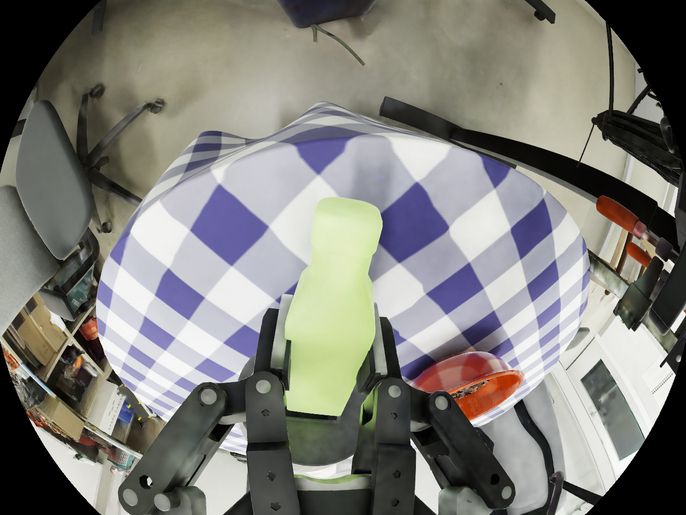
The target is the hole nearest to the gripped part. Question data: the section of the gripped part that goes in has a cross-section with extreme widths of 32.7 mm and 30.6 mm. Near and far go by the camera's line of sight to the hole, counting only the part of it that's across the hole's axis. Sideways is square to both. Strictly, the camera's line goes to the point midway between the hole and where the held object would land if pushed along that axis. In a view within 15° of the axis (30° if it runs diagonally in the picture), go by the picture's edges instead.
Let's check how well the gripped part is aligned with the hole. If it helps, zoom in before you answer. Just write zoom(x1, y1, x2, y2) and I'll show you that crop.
zoom(250, 230, 460, 440)
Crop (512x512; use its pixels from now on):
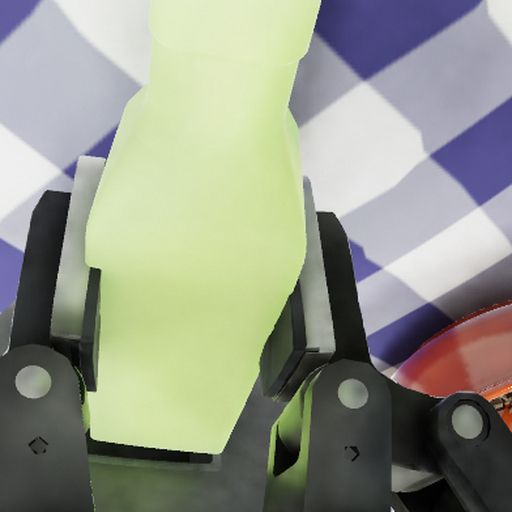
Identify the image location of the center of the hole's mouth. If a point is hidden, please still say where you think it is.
(147, 404)
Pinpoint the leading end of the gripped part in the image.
(160, 399)
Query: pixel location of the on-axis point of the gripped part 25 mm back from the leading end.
(169, 353)
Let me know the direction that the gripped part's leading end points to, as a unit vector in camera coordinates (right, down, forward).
[-0.16, 0.84, 0.52]
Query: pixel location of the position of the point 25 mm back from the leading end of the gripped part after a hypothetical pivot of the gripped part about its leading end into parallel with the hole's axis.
(186, 355)
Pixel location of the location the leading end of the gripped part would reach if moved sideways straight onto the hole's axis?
(152, 396)
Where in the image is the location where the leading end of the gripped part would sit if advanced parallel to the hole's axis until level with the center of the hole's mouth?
(155, 407)
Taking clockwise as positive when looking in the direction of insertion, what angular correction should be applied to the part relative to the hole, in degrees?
-5.7°
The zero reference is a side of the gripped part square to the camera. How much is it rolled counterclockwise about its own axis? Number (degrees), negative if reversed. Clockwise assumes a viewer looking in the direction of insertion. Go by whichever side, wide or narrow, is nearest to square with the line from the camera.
3.9
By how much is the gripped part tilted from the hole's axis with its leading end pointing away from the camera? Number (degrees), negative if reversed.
3.8
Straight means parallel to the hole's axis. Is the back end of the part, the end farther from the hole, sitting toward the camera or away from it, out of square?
Toward the camera
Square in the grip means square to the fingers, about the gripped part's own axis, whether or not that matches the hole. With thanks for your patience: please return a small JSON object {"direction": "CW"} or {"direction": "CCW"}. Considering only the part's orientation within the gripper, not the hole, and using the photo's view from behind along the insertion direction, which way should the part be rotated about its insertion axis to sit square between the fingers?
{"direction": "CCW"}
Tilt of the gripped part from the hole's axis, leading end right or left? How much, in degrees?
8.4 degrees right
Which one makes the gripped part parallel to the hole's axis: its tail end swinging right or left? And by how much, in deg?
8.4 degrees right
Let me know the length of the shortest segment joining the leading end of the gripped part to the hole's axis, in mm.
2
